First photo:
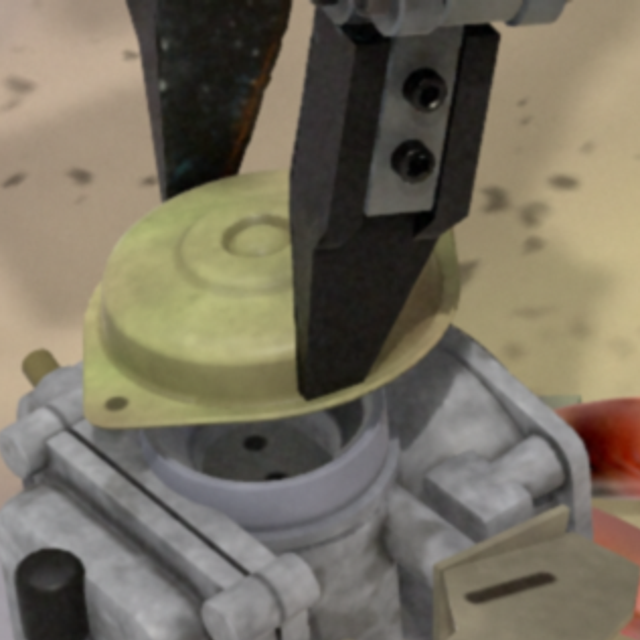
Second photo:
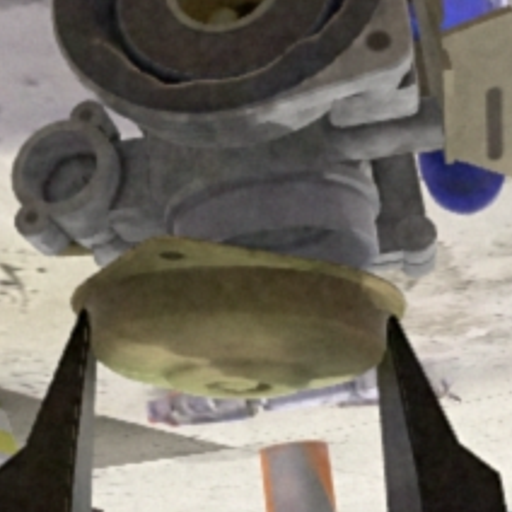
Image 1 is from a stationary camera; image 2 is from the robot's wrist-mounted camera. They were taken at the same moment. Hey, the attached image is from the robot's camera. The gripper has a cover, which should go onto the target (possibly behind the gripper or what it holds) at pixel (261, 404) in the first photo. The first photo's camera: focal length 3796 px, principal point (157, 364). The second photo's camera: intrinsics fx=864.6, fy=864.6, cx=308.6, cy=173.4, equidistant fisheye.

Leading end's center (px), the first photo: (271, 306)
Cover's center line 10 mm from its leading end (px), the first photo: (260, 247)
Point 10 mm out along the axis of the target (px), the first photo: (255, 349)
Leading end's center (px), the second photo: (238, 311)
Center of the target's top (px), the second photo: (278, 265)
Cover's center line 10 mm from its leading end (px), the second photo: (238, 373)
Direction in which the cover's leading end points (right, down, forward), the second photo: [-0.02, -0.90, 0.44]
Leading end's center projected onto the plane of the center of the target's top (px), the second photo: (233, 255)
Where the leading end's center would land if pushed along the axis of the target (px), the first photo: (276, 359)

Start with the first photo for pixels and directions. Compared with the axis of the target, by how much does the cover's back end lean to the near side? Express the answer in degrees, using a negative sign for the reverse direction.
-4.4

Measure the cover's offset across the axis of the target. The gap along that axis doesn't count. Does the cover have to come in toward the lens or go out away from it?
in

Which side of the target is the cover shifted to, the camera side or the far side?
The far side, 9.3 mm.

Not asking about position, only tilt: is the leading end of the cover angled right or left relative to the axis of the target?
Right

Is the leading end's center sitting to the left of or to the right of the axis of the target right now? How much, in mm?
2.7 mm right

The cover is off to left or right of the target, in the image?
Right
